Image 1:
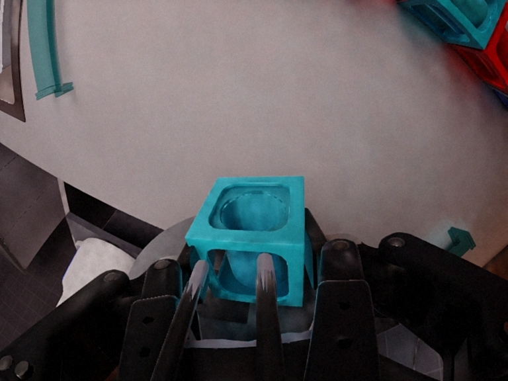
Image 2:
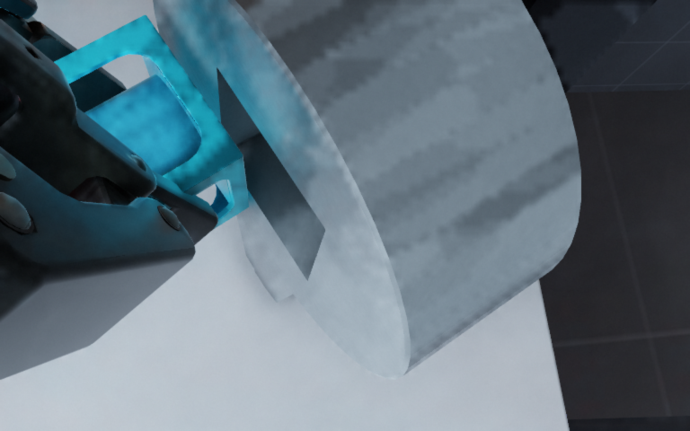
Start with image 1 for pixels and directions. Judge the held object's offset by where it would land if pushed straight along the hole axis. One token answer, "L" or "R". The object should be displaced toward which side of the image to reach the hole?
L

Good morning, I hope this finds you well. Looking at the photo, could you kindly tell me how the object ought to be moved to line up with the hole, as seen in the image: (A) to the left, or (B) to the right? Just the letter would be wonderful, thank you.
A

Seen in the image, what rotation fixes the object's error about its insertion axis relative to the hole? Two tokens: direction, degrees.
anticlockwise 3

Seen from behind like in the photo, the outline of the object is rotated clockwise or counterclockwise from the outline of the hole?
clockwise

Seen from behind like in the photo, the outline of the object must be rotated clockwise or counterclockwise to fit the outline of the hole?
counterclockwise

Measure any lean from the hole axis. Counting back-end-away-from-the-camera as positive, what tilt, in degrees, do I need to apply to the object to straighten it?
-4 degrees

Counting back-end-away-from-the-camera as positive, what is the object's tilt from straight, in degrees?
4 degrees

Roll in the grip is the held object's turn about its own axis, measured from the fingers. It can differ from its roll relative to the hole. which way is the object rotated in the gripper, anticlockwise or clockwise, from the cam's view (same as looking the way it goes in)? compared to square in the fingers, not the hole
clockwise
